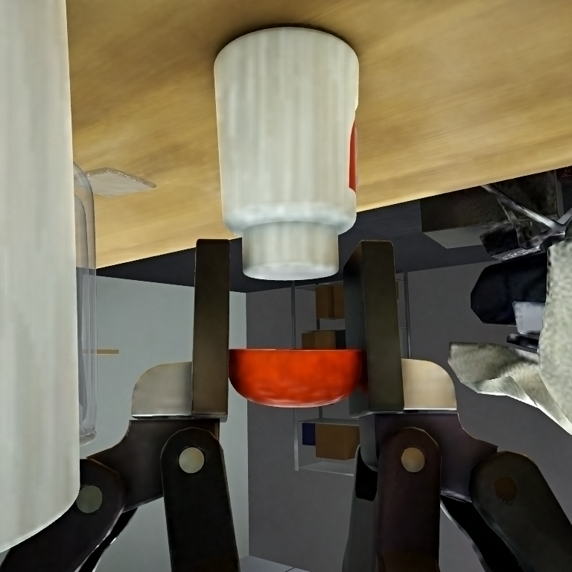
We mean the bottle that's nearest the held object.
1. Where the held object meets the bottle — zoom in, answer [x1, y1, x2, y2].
[150, 230, 380, 460]
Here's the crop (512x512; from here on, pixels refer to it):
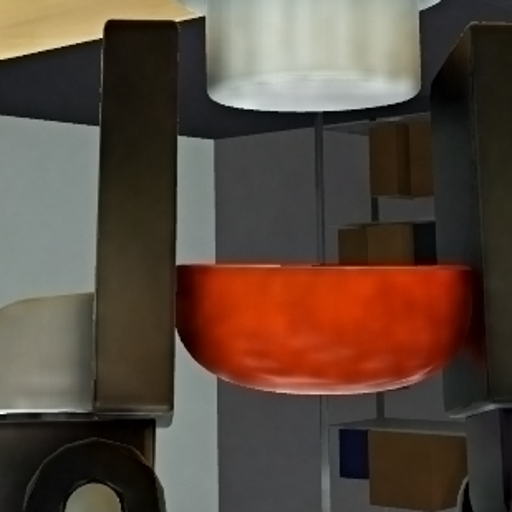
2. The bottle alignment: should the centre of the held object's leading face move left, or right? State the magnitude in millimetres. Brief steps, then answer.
Leading end at (322, 265), bottle at (314, 97)
Gap along the axis ≈ 17.2 mm
Pushed straight on, it lands at (318, 93)
Its miss has a component of 4.1 px right
Scale that way ≈ 9.83 px/mm
Offset = 4.1 / 9.83 = 0.4 mm
=> 0.4 mm left
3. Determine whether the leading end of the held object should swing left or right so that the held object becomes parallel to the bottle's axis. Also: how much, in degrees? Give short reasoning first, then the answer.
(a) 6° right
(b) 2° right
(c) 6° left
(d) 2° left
Leading end at (322, 265)
10 mm back along its center line: (321, 367)
If it were straight, that would be at (324, 368)
The difference has a component of 2.7 px left
At about 10.22 px/mm, that's 2.7 / 10.22 = 0.3 mm
Its back end leans asin(0.3 / 10) = 2° that way, so its leading end points right
=> d
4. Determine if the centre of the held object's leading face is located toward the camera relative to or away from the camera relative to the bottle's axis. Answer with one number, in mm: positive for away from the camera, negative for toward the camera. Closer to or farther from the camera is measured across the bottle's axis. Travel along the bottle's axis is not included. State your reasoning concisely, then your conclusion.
Leading end at (322, 265), bottle at (314, 97)
Gap along the axis ≈ 17.2 mm
Pushed straight on, it lands at (318, 93)
Its miss has a component of 4.3 px toward the camera
Scale that way ≈ 1.54 px/mm
Offset = 4.3 / 1.54 = 2.8 mm
=> -2.8
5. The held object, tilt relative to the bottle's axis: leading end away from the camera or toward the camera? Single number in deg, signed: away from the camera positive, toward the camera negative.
-2
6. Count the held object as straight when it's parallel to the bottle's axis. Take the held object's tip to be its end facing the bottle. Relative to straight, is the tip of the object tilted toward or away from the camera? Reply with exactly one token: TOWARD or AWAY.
TOWARD
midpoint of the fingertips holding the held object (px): (314, 63)
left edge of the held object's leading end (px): (171, 264)
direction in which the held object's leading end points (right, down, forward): [0.00, -0.99, 0.10]
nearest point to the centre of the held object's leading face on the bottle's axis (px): (318, 265)
